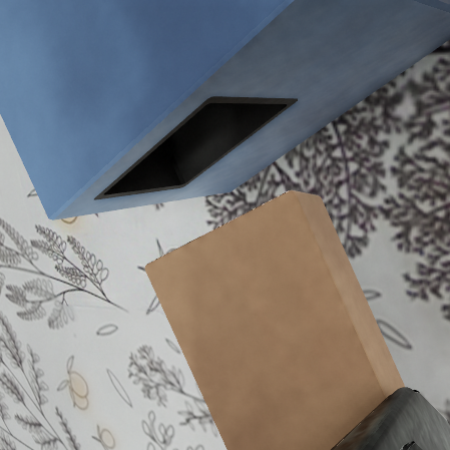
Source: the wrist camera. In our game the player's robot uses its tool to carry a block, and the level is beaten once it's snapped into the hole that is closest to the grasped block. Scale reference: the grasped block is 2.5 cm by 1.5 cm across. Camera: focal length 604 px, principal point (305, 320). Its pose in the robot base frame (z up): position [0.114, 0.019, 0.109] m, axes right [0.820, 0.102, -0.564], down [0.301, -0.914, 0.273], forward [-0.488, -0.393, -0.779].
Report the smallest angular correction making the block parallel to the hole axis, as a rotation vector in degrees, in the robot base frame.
[0, 0, 1]
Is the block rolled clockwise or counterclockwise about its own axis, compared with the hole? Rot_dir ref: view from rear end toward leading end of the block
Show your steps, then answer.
Across its leading end, its midline runs from (166, 262) to (307, 191)
Matched to the hole, that would run from (184, 259) to (293, 191)
So it's rolled about 21° clockwise
Answer: clockwise
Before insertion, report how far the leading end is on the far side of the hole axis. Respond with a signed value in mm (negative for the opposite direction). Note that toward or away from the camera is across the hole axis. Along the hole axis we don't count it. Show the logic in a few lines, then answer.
Leading end at (234, 228), hole at (194, 150)
Gap along the axis ≈ 16.8 mm
Pushed straight in, it lands at (187, 125)
Its miss has a component of 26.1 px closer to the camera
Scale that way ≈ 2.1 px/mm
Offset = 26.1 / 2.1 = 12.4 mm
Answer: -12.4
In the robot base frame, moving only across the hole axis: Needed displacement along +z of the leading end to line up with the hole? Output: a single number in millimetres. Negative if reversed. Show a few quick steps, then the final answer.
Move right ≈ -0.6 mm, along [0.60, 0.45, -0.66]
Move farther from the camera ≈ 12.4 mm, along [-0.53, -0.40, -0.75]
z: -0.6 × -0.66 + 12.4 × -0.75 = -8.9 mm
Answer: -8.9
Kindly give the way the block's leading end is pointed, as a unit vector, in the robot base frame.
[-0.59, 0.80, 0.01]
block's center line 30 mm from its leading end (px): (316, 410)
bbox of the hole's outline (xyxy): [102, 102, 289, 195]
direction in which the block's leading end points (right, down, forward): [-0.41, -0.91, -0.03]
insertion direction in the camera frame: [-0.41, -0.91, -0.02]
